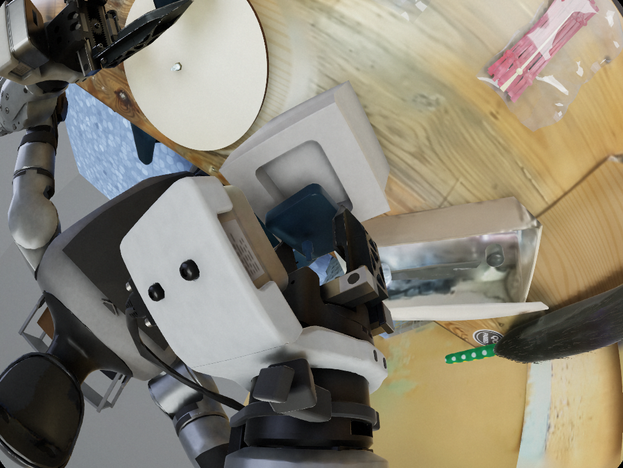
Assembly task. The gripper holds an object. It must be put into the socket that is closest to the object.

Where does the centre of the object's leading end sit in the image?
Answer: [313, 221]

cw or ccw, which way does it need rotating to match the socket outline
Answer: cw

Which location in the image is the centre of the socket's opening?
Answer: [306, 190]

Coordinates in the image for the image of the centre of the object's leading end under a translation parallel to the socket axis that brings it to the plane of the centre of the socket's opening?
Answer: [314, 212]

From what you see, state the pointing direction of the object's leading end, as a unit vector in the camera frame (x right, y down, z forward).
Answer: [-0.11, -0.75, 0.66]

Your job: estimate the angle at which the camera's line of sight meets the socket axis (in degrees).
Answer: 32°

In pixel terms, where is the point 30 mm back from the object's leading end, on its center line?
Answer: [319, 254]

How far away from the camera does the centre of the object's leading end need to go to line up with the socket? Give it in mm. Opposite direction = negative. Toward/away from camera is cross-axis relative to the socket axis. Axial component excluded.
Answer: -19.0

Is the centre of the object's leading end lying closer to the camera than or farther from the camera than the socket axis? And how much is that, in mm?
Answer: farther, 19.0 mm

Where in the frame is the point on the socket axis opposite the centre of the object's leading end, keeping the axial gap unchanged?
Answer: [305, 199]

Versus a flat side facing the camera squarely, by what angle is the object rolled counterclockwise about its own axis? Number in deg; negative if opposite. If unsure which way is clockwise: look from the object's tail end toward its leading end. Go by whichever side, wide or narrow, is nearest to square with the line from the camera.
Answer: 29

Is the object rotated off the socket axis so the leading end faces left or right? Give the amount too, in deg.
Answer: left, 10°

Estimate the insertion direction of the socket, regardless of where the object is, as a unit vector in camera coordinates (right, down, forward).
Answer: [0.05, -0.66, 0.75]

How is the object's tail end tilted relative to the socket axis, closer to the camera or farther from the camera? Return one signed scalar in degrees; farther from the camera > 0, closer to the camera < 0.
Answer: 7

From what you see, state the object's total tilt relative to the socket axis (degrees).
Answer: 12°
